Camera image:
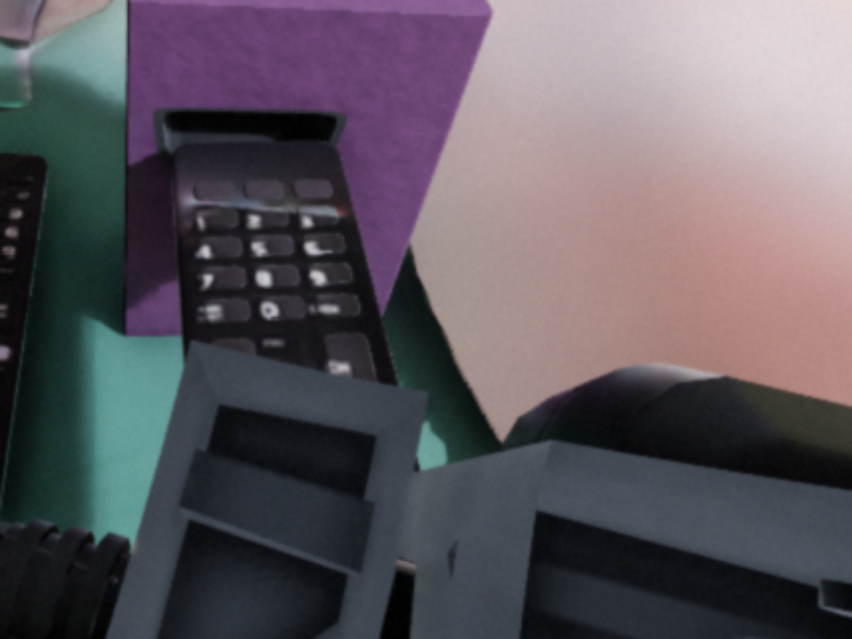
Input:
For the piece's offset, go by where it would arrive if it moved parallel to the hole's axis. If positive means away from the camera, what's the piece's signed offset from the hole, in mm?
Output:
+6 mm
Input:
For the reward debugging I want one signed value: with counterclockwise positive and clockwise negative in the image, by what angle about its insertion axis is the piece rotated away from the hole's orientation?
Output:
2°
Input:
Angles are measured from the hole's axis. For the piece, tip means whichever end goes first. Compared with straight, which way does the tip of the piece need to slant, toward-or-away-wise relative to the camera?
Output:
Away from the camera
